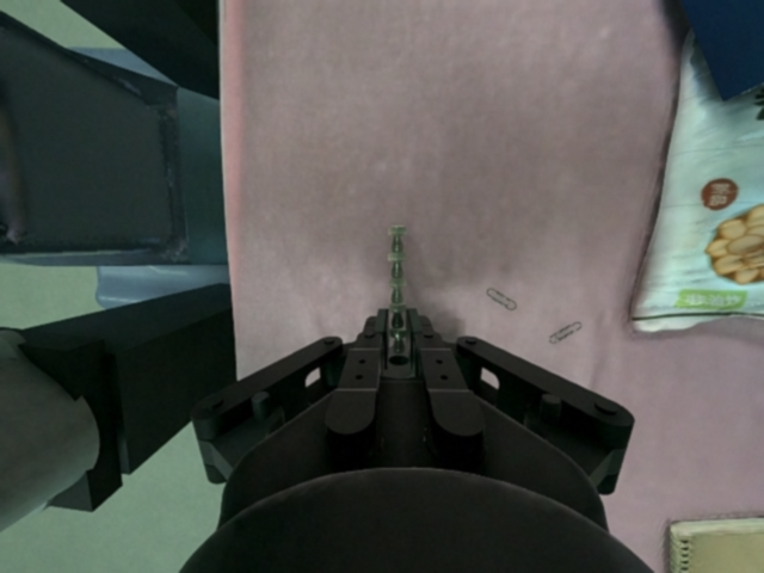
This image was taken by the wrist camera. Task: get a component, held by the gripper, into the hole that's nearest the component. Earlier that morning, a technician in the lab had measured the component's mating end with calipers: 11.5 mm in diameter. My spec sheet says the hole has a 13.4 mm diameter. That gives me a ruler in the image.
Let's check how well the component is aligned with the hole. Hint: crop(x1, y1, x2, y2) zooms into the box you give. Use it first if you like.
crop(330, 270, 450, 390)
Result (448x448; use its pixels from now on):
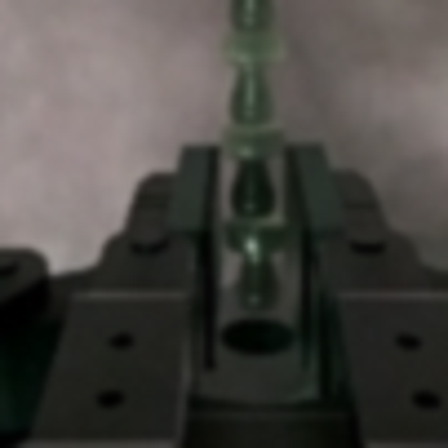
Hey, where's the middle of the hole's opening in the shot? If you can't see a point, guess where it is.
x=257, y=336
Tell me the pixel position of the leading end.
x=258, y=309
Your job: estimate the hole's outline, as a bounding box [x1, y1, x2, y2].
[218, 318, 297, 355]
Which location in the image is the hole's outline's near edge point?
x=258, y=355
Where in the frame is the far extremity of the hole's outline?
x=257, y=318
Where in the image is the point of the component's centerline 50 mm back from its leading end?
x=254, y=24
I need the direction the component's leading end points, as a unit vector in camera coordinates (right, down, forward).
[0.02, 1.00, 0.06]
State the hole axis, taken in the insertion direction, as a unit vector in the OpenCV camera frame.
[0.02, 0.98, 0.18]
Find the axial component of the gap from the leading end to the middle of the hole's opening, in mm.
3 mm
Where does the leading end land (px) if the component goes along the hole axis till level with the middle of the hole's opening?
x=258, y=325
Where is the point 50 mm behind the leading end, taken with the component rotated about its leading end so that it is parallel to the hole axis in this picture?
x=255, y=27
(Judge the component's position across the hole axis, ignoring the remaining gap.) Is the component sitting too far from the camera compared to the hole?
Yes
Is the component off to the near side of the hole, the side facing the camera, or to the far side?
far
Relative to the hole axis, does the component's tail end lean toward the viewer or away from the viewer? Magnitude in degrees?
Away, 6.7 degrees
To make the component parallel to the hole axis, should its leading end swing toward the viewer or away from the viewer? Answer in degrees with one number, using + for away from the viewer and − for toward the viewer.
6.7
